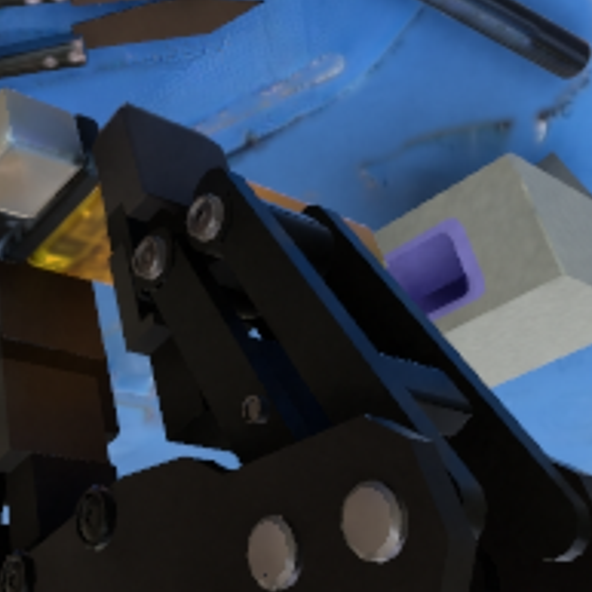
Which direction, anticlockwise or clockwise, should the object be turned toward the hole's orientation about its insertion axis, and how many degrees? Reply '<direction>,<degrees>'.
clockwise,6
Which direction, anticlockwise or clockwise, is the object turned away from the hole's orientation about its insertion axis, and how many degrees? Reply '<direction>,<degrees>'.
anticlockwise,6
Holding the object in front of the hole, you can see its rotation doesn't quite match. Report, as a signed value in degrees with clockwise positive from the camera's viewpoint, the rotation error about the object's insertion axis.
-6 degrees
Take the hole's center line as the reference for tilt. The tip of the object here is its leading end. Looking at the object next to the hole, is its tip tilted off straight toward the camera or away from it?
Its tip is tilted off toward the camera.
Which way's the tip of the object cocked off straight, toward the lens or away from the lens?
Toward
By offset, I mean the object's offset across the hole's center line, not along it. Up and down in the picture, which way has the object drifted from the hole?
Down
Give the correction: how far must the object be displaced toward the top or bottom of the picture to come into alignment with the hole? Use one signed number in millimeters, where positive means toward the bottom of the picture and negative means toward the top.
-3 mm
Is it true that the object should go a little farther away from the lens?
Yes
